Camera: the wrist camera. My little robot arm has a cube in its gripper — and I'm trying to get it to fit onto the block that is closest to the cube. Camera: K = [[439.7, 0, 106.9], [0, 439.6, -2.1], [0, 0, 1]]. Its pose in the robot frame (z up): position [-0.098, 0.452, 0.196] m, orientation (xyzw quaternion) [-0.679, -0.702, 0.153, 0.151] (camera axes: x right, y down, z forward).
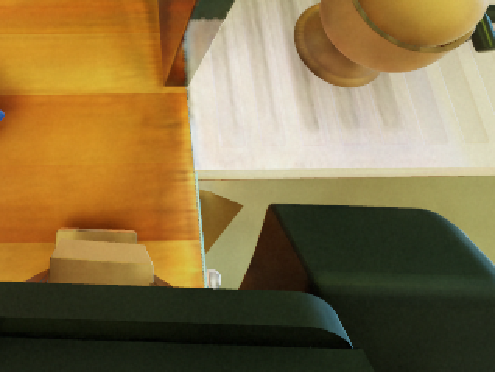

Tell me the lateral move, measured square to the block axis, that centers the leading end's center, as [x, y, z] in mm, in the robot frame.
[-2.3, -1.8, 0.0]
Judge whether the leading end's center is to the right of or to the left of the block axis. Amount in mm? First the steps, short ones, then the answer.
Leading end at [99, 290], block at [94, 277]
Gap along the axis ≈ 10.8 mm
Pushed straight on, it lands at [99, 284]
Its miss has a component of 4.7 px to the right
Scale that way ≈ 2.78 px/mm
Offset = 4.7 / 2.78 = 1.7 mm
Answer: Right, 1.7 mm
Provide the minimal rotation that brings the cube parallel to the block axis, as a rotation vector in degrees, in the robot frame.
[0, -5, 0]
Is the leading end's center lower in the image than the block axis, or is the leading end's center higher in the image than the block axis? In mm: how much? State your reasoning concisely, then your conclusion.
Leading end at [99, 290], block at [94, 277]
Gap along the axis ≈ 10.8 mm
Pushed straight on, it lands at [99, 284]
Its miss has a component of 7.6 px toward the bottom of the picture
Scale that way ≈ 3.27 px/mm
Offset = 7.6 / 3.27 = 2.3 mm
Answer: Lower, 2.3 mm
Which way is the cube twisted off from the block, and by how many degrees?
Clockwise, 2°
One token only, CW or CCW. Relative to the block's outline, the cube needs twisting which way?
CCW
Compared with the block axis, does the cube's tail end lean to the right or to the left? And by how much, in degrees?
Hard to tell from this view: probably between 14° left and 15° right. A closer look or another angle would help.
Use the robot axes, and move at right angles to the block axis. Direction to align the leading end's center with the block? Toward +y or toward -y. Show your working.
Move to the right ≈ -1.7 mm, along [-0.03, 1.00, 0.00]
Move toward the bottom of the picture ≈ -2.3 mm, along [1.00, 0.03, 0.00]
y: -1.7 × 1.0 + -2.3 × 0.03 = -1.8 mm
Answer: -y
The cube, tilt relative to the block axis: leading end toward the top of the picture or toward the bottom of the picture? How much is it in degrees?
Can't tell exactly from this view: probably between 12° up and 16° down. A closer look or another angle would help.
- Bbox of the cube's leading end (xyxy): [50, 238, 145, 346]
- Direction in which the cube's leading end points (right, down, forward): [-0.01, 0.33, 0.94]
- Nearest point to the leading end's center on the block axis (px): [94, 282]
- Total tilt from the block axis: 5°
